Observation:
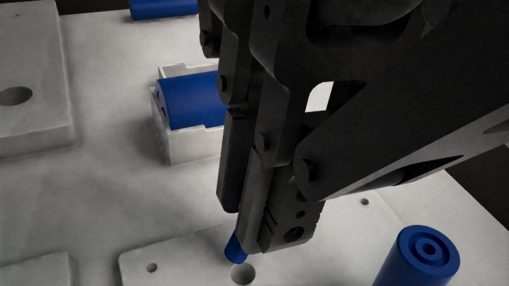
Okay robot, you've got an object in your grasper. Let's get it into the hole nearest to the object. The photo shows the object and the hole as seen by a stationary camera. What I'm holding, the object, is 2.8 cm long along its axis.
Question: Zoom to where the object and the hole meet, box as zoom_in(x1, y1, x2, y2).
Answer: zoom_in(180, 186, 280, 286)
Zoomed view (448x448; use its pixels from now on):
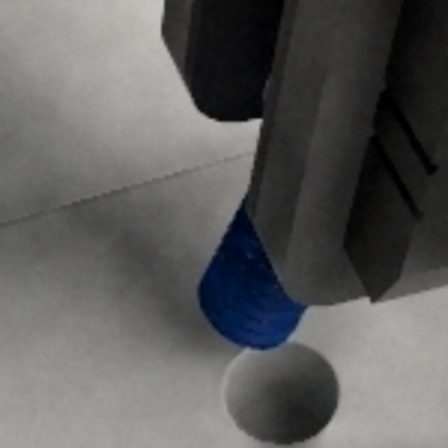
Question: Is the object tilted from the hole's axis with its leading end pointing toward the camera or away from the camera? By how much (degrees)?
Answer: Toward, 12.0 degrees
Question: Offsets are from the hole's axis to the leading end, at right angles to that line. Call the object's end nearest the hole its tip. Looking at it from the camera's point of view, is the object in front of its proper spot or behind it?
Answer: behind
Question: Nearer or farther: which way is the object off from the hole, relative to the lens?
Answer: Farther
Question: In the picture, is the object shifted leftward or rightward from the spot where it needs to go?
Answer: It's shifted leftward.
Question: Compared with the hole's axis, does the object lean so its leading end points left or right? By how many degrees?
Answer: Left, 17.9 degrees
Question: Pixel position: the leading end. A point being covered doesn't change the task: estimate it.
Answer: (244, 310)
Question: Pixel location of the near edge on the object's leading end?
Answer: (244, 351)
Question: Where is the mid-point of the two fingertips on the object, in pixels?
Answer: (366, 83)
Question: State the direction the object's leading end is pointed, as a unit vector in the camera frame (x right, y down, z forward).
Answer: [-0.38, 0.80, 0.46]
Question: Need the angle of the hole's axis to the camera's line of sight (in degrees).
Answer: 30.4 degrees
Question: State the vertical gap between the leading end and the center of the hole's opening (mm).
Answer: 5.5 mm
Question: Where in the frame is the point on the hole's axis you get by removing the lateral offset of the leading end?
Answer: (284, 352)
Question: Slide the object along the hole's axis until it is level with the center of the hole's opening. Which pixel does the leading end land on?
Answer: (242, 348)
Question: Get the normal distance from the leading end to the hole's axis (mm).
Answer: 4.8 mm
